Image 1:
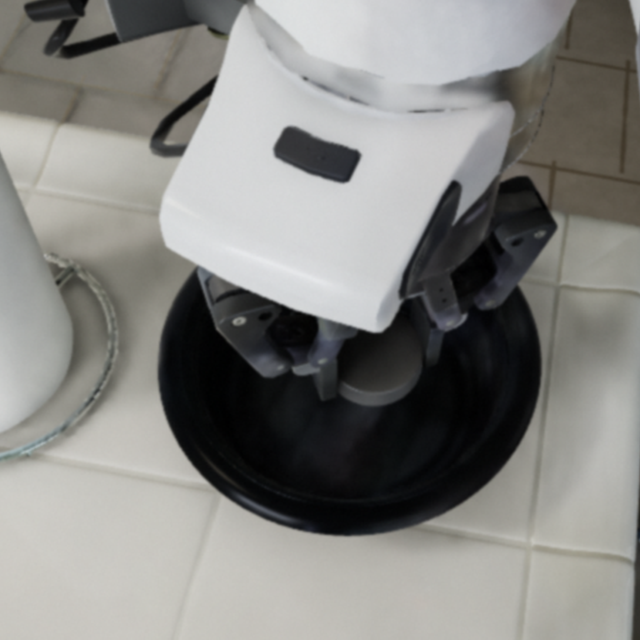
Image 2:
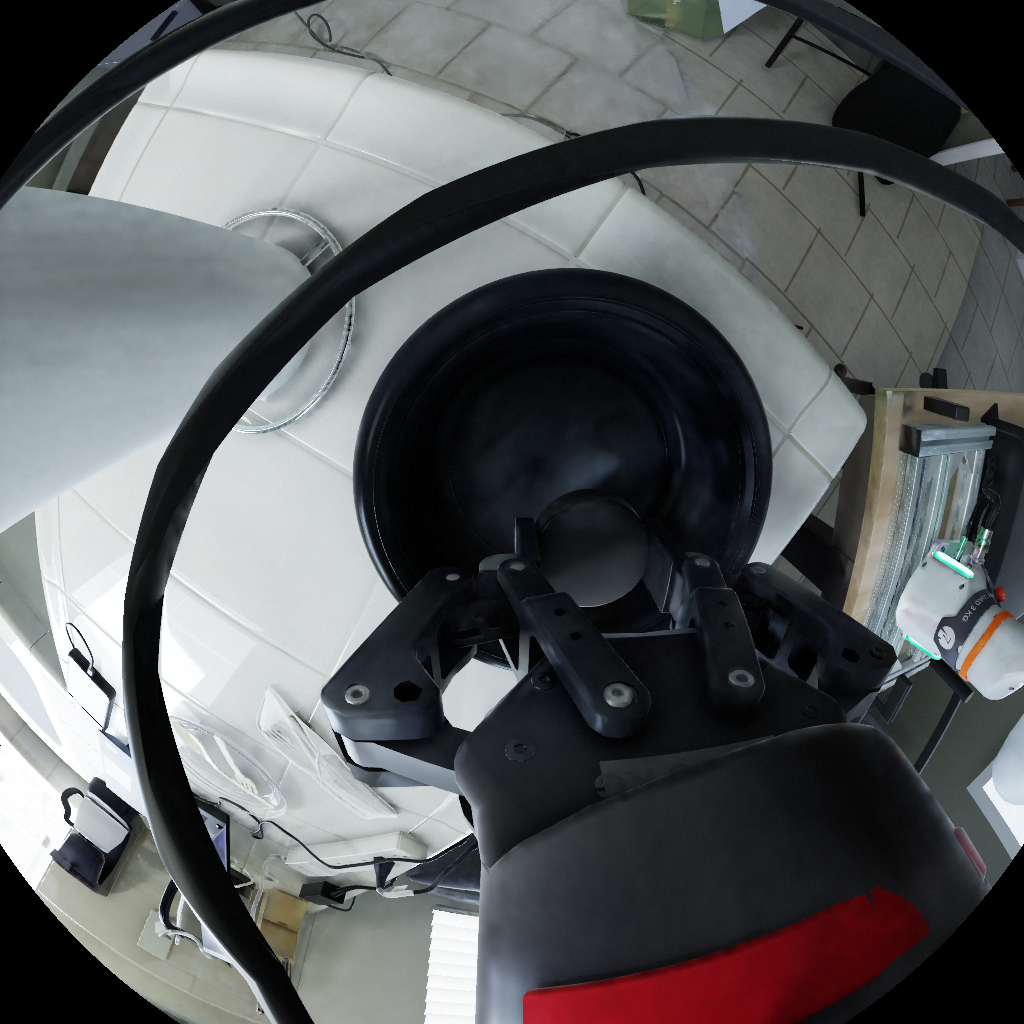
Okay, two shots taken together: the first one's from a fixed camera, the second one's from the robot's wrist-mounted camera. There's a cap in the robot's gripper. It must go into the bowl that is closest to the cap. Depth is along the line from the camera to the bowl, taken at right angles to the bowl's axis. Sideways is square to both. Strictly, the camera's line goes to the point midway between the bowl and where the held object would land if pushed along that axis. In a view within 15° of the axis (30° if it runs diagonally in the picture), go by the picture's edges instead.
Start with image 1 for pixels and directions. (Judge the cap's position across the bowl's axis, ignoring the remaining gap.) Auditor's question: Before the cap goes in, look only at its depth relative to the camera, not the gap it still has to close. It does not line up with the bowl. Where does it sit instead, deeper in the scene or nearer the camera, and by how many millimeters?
Nearer the camera, 11 mm

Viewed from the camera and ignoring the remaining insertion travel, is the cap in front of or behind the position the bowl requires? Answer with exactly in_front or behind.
in_front

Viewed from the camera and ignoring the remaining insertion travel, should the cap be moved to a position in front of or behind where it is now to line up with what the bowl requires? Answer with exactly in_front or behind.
behind

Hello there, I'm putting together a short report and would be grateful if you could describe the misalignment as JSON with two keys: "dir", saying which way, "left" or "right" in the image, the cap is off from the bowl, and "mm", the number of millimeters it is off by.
{"dir": "right", "mm": 10}

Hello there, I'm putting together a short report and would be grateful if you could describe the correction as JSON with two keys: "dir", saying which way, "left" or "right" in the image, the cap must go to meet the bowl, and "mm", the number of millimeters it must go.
{"dir": "left", "mm": 10}

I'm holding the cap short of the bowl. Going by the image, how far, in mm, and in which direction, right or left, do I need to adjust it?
10 mm, left
